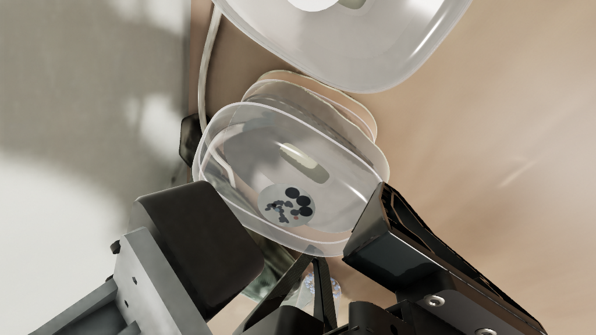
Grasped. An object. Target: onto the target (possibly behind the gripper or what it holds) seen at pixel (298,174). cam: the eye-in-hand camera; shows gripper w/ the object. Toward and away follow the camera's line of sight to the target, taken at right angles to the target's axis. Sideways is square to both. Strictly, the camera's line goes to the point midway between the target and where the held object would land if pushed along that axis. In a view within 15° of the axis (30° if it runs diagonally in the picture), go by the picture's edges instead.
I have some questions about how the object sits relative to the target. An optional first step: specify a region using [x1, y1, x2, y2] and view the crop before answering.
[180, 25, 490, 335]
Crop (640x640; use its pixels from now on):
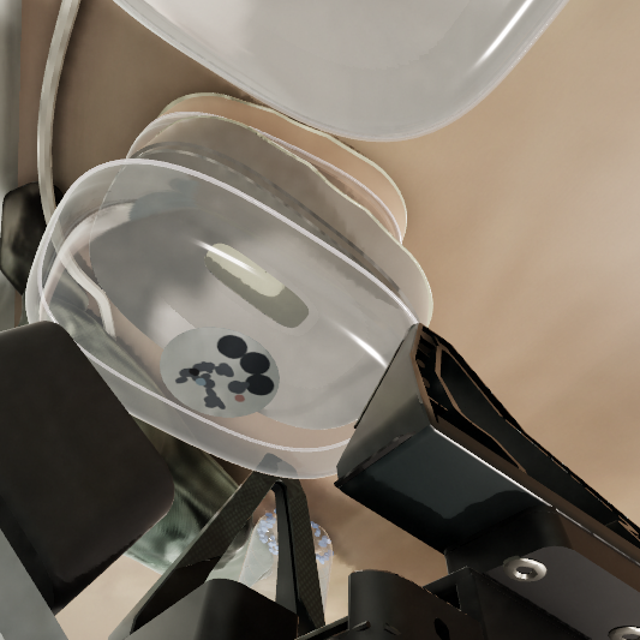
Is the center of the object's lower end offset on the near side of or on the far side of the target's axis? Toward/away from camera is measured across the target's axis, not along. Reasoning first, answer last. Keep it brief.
Leading end at (230, 331), target at (243, 309)
Gap along the axis ≈ 17.0 mm
Pushed straight on, it lands at (244, 305)
Its miss has a component of 3.4 px to the near side
Scale that way ≈ 2.05 px/mm
Offset = 3.4 / 2.05 = 1.7 mm
Answer: Near side
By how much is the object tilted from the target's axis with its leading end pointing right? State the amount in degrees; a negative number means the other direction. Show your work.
Leading end at (230, 331)
20 mm back along its center line: (220, 370)
If it were straight, that would be at (210, 368)
The difference has a component of 9.7 px right
At about 3.15 px/mm, that's 9.7 / 3.15 = 3.1 mm
Its rear end leans asin(3.1 / 20) = 9° that way, so its leading end points left
Answer: -9
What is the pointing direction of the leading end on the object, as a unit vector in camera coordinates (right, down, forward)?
[0.14, -0.55, 0.83]
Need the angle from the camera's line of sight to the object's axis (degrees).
39 degrees
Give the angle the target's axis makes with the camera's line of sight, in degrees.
38 degrees
